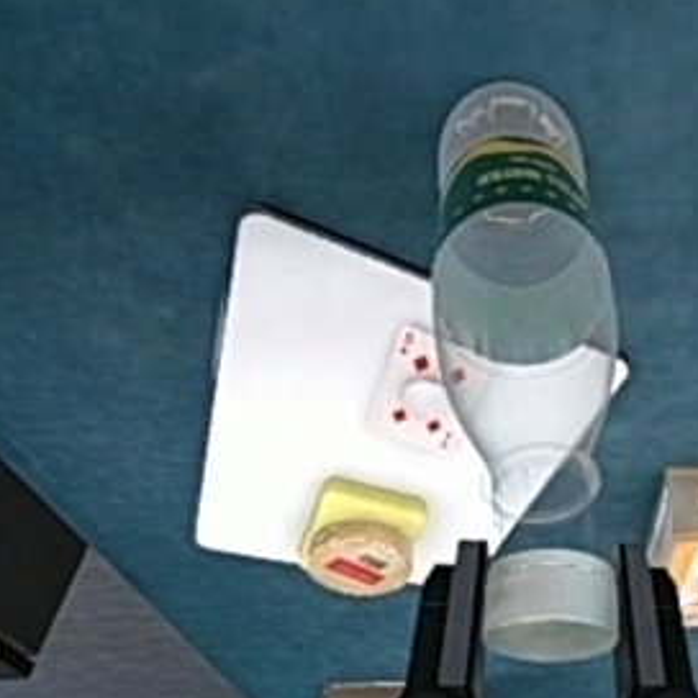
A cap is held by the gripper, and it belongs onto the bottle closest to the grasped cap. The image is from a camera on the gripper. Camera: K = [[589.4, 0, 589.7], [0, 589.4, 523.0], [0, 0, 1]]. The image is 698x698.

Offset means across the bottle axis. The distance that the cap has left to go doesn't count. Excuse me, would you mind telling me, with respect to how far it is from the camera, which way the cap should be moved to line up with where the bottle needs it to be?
Nearer the camera

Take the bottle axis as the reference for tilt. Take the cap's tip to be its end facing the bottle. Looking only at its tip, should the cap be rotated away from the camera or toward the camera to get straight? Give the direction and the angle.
Away from the camera, 8°

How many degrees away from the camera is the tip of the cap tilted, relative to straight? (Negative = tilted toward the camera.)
-8°

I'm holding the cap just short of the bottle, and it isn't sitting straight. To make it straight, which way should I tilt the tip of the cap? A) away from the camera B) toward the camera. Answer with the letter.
A

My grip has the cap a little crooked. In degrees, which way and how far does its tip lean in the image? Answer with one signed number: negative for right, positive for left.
-6°

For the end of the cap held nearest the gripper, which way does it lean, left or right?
left
